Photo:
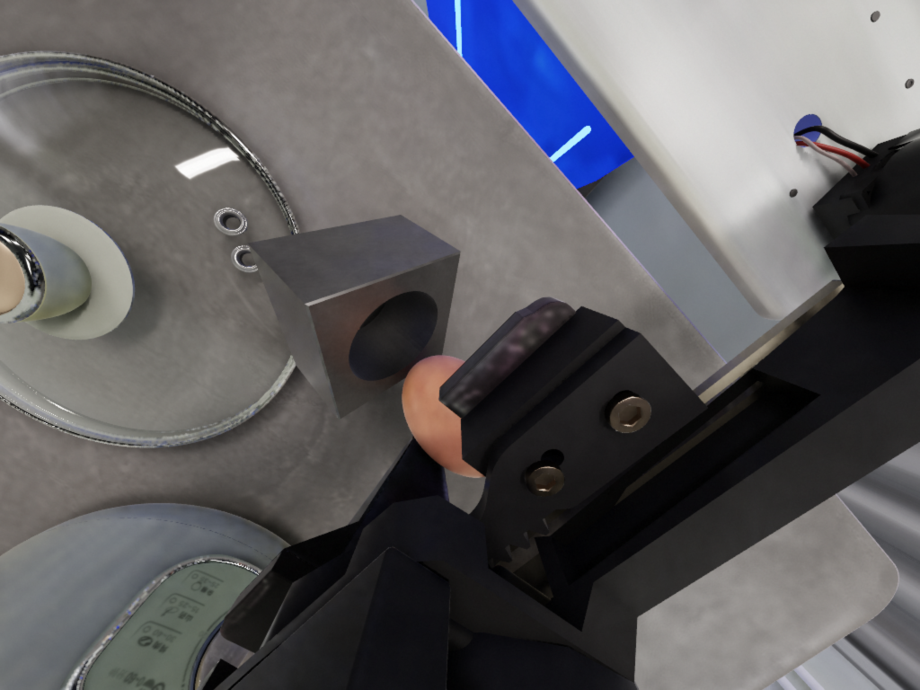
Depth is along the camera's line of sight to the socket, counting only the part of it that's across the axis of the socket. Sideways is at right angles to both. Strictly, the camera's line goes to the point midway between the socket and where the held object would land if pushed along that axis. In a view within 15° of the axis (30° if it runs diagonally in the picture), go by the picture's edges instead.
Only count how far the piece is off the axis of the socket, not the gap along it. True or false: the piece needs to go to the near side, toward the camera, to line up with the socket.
True

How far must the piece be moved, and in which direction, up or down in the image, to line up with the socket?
3 mm up

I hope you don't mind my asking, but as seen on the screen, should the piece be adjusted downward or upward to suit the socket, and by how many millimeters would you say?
Upward, 3 mm

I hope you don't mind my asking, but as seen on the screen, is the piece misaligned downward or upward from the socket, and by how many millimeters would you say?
Downward, 3 mm

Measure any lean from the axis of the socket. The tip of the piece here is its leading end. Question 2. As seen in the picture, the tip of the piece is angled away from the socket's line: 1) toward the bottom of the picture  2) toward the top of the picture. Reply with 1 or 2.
2
